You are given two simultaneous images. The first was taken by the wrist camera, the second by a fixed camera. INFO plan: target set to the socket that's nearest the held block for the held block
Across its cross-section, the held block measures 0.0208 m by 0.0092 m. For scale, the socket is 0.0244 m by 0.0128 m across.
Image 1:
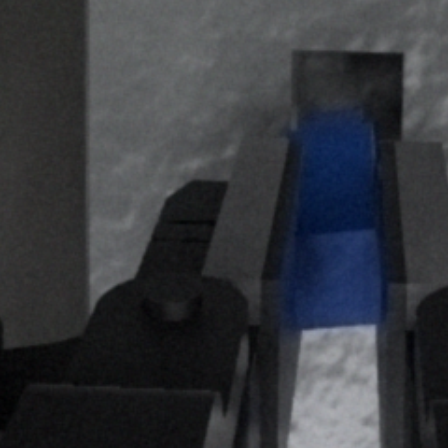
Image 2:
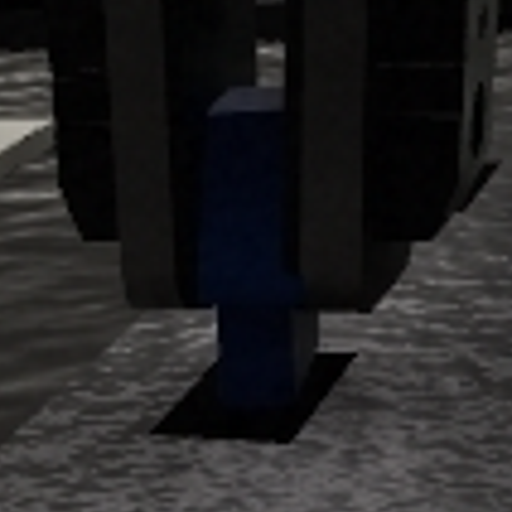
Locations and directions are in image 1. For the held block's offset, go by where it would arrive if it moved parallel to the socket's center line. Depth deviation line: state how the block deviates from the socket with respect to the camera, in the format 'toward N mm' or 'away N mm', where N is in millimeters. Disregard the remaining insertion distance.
away 3.6 mm
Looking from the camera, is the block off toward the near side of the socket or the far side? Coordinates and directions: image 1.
Far side
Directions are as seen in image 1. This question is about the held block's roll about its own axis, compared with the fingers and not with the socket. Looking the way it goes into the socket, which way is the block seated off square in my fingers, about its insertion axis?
Counterclockwise
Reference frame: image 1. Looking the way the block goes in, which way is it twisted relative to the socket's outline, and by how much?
Counterclockwise, 7.0°
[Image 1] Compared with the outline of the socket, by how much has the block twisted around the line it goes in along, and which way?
Anticlockwise, 7.0°.
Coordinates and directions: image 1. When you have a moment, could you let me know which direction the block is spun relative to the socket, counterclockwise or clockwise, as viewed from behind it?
Counterclockwise
